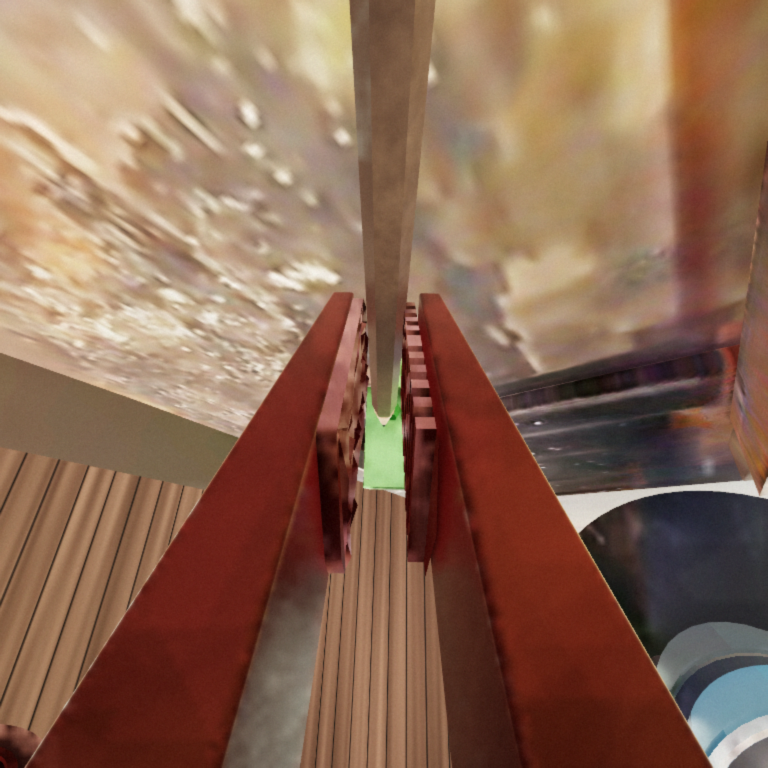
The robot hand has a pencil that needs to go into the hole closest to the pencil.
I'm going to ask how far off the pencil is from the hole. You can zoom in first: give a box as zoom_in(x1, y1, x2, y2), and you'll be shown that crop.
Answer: zoom_in(310, 380, 420, 490)
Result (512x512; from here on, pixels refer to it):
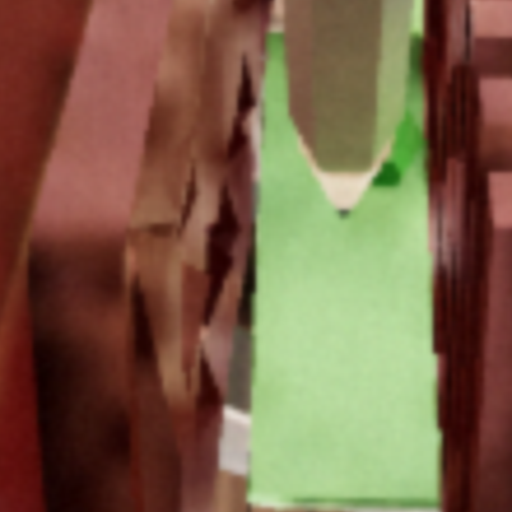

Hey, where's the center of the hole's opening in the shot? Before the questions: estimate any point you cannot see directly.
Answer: (368, 138)

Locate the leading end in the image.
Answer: (343, 214)

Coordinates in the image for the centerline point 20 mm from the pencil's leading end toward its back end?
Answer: (345, 110)

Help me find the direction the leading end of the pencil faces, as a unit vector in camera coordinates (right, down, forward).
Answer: [-0.01, 0.42, 0.91]

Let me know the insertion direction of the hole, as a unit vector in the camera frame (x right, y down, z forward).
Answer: [0.01, 0.27, 0.96]

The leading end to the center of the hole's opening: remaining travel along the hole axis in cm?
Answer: Unclear when looking along the axis: probably 0.00 to 0.70 cm. A side view would help.

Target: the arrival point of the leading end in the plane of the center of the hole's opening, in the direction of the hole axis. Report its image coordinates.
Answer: (343, 215)

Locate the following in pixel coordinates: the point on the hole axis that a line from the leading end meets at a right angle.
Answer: (368, 136)

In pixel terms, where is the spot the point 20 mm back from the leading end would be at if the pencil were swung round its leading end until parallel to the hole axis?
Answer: (339, 161)

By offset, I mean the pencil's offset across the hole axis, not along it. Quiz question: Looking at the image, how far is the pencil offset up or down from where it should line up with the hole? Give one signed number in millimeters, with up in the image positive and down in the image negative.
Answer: -5.7 mm

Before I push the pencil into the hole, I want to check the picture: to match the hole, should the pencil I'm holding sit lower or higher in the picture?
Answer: higher

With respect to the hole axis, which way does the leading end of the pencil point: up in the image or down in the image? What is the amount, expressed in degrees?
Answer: down, 9.5°

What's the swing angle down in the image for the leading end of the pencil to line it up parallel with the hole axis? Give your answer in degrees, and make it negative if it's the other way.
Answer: -9.5

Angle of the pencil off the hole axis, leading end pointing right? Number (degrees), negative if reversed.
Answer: -1.1
